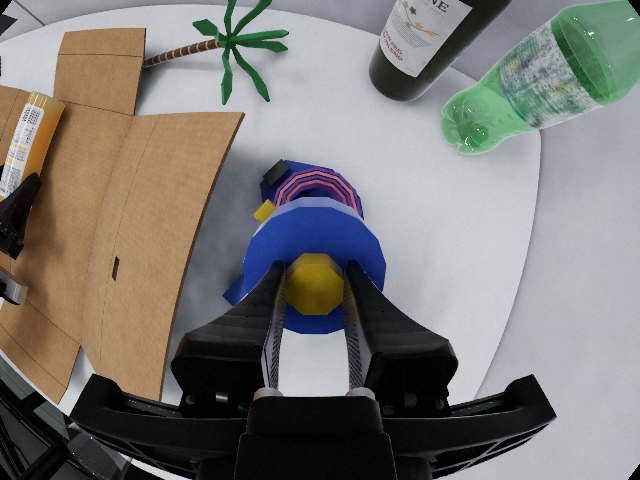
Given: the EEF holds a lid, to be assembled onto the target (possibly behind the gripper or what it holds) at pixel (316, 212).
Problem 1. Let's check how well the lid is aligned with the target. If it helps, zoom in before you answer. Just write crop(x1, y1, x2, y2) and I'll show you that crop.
crop(170, 90, 490, 410)
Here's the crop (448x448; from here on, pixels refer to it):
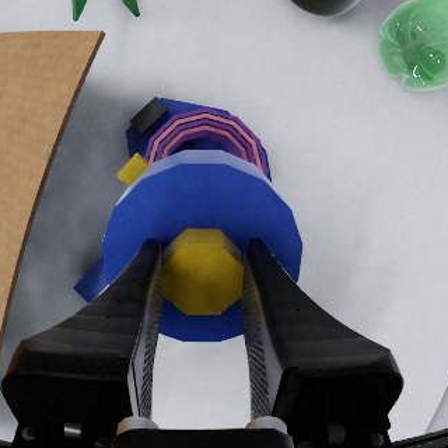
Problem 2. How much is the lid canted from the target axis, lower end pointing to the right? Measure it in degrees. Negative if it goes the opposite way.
+3
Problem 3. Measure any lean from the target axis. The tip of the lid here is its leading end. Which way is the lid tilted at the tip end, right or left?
Right
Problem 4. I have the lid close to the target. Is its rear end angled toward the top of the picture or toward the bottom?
Bottom
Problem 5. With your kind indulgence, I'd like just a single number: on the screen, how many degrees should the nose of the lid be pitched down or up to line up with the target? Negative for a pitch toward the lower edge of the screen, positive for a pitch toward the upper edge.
-17°
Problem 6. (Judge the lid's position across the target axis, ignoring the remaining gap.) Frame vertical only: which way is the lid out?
Toward the bottom
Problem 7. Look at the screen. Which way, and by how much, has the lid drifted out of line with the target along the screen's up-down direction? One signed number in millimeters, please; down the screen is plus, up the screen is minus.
+28.2 mm
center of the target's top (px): (205,170)
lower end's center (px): (202,234)
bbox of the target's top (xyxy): [141, 108, 267, 234]
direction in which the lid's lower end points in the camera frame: [-0.02, -0.32, 0.95]
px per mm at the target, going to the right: 2.0
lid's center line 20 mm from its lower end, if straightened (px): (205,240)
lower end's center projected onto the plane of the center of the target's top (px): (198,228)
